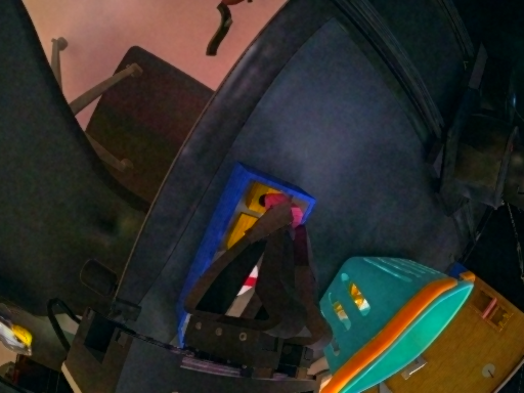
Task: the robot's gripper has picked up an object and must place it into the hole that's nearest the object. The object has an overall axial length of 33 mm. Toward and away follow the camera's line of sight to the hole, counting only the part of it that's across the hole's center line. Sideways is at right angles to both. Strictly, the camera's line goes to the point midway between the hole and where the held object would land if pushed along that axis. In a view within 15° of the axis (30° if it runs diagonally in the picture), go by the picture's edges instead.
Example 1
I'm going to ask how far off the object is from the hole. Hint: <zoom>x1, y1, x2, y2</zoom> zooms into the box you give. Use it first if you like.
<zoom>200, 130, 310, 240</zoom>
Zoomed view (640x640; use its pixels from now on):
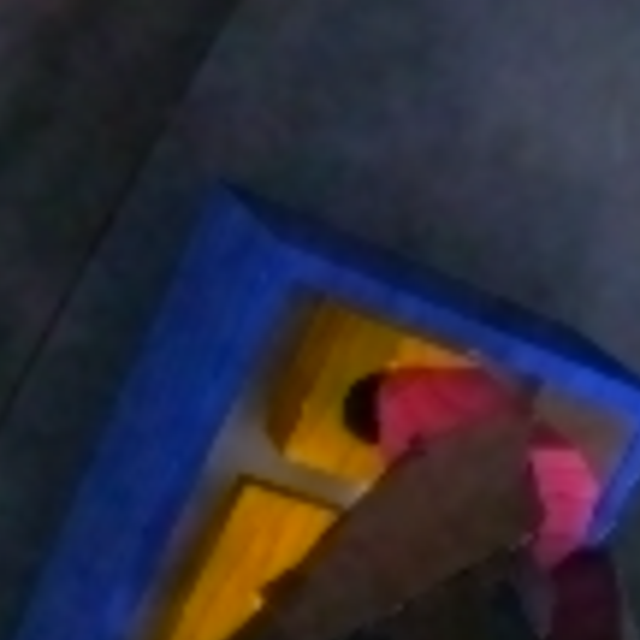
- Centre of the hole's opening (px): [383, 410]
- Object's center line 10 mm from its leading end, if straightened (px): [433, 423]
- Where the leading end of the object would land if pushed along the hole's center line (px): [381, 367]
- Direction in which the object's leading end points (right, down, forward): [-0.40, -0.41, 0.82]
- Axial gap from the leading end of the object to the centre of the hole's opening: 9 mm
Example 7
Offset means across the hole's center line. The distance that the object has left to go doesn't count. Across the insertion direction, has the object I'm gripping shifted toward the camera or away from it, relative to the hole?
It has shifted toward the camera.
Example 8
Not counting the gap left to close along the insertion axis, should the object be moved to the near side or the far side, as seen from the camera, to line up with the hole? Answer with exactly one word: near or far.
far
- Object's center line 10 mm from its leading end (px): [438, 426]
